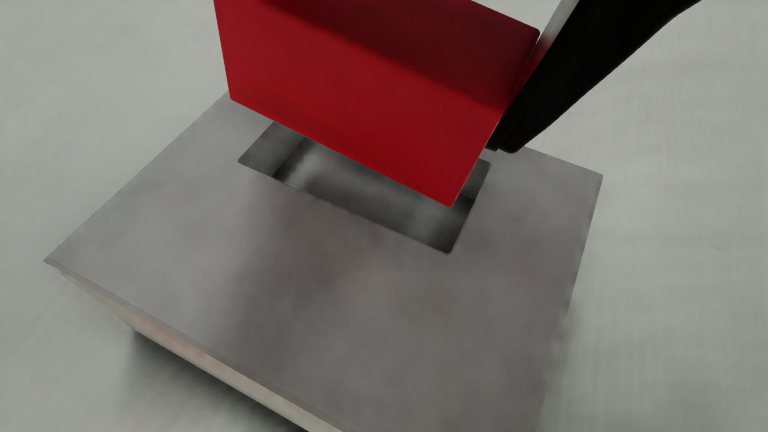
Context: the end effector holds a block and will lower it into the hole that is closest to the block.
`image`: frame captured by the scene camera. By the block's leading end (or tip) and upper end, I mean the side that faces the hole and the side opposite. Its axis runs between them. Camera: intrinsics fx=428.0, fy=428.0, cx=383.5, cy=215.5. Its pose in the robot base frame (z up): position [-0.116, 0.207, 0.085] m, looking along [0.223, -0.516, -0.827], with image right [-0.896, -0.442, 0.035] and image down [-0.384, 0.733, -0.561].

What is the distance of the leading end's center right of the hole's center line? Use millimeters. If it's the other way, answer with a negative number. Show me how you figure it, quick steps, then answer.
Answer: Leading end at (364, 116), hole at (365, 162)
Gap along the axis ≈ 12.1 mm
Pushed straight in, it lands at (364, 154)
Its miss has a component of 1.1 px left
Scale that way ≈ 4.25 px/mm
Offset = 1.1 / 4.25 = 0.3 mm
Final answer: -0.3

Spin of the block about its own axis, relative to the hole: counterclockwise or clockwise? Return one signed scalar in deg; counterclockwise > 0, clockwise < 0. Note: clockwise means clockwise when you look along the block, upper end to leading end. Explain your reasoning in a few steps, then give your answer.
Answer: Across its leading end, its midline runs from (264, 68) to (470, 167)
Matched to the hole, that would run from (264, 67) to (470, 168)
So it's rolled about 1° counterclockwise
Final answer: +1

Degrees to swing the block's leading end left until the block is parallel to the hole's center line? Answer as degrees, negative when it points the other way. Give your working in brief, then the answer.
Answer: Leading end at (364, 116)
20 mm back along its center line: (379, 33)
If it were straight, that would be at (364, 30)
The difference has a component of 15.2 px right
At about 5.72 px/mm, that's 15.2 / 5.72 = 2.7 mm
Its upper end leans asin(2.7 / 20) = 8° that way, so its leading end points left
Final answer: -8

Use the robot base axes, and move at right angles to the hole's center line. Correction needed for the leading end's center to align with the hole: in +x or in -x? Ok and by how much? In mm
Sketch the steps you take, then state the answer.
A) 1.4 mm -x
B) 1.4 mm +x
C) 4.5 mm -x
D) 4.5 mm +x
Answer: Move right ≈ 0.3 mm, along [-0.88, -0.47, 0.00]
Move away from the camera ≈ -2.4 mm, along [0.47, -0.88, 0.00]
x: 0.3 × -0.88 + -2.4 × 0.47 = -1.4 mm
Final answer: A

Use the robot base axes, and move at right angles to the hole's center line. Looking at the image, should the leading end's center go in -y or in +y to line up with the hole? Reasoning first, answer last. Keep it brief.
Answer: Move right ≈ 0.3 mm, along [-0.88, -0.47, 0.00]
Move away from the camera ≈ -2.4 mm, along [0.47, -0.88, 0.00]
y: 0.3 × -0.47 + -2.4 × -0.88 = 2.0 mm
Final answer: +y

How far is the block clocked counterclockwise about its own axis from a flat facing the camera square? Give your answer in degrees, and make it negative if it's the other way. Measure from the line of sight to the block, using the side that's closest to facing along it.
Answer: -20

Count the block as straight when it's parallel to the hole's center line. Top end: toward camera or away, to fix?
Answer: away

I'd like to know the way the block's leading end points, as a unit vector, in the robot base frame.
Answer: [0.13, 0.03, -0.99]

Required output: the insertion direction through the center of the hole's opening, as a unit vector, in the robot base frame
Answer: [0.00, 0.00, -1.00]

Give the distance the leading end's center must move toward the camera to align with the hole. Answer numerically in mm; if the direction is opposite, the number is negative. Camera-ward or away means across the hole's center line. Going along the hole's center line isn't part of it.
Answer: +2.4

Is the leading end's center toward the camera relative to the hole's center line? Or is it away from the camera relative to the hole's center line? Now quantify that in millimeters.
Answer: 2.4 mm away

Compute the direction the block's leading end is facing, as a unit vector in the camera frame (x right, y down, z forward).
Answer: [-0.17, 0.53, 0.83]

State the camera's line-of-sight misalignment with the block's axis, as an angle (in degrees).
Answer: 46

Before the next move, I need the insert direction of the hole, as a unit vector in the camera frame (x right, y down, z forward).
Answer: [-0.03, 0.56, 0.83]
